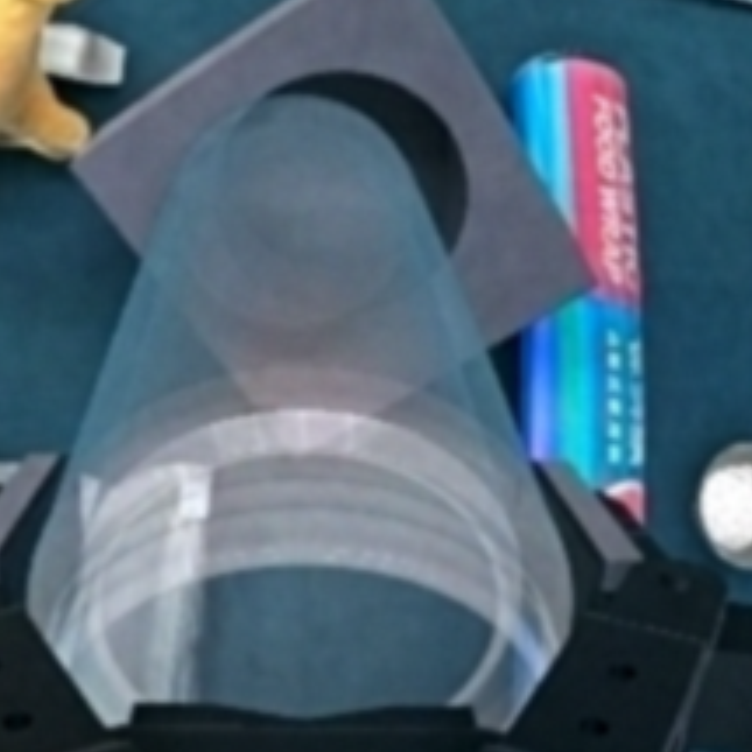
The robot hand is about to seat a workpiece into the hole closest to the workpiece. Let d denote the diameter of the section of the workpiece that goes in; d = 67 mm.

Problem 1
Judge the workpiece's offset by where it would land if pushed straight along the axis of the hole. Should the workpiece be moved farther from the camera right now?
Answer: No

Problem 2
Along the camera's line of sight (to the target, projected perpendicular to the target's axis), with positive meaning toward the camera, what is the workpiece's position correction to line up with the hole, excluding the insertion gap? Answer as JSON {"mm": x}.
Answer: {"mm": 2.5}

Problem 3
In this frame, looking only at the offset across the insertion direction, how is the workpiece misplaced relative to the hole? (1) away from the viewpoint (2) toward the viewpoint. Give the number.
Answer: 1

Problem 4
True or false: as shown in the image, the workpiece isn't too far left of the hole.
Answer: False
